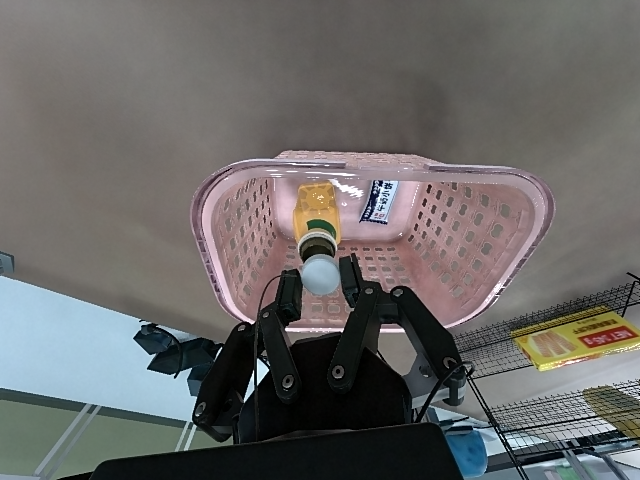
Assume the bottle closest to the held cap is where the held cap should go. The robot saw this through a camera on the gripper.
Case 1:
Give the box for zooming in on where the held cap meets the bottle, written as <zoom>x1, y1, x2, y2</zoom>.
<zoom>270, 220, 370, 320</zoom>
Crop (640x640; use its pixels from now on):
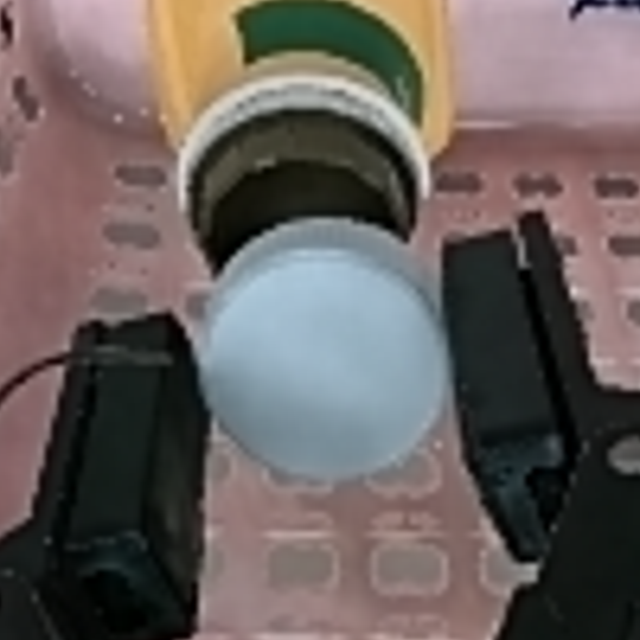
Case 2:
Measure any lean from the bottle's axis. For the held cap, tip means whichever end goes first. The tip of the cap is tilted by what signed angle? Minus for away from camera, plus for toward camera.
-19°
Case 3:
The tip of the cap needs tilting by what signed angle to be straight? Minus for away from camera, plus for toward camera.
+19°
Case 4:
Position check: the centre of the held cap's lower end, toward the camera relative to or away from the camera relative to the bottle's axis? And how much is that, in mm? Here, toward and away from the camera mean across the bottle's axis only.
Away, 12 mm
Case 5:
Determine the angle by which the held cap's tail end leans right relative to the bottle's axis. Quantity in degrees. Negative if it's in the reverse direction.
-4
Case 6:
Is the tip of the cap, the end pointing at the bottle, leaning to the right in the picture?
Yes
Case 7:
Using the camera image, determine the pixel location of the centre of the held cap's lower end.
(328, 335)
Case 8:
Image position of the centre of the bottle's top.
(302, 238)
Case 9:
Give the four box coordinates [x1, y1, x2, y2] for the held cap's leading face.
[205, 217, 453, 448]
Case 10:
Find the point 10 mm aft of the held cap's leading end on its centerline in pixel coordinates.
(324, 362)
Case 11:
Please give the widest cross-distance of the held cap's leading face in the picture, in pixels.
249 px
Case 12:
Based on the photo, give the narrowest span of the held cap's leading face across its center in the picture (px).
229 px
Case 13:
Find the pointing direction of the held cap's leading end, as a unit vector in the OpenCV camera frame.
[0.07, -0.25, 0.97]
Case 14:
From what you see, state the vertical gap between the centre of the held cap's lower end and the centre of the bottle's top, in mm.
9 mm
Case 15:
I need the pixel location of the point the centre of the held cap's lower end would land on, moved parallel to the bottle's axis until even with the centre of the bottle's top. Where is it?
(327, 295)
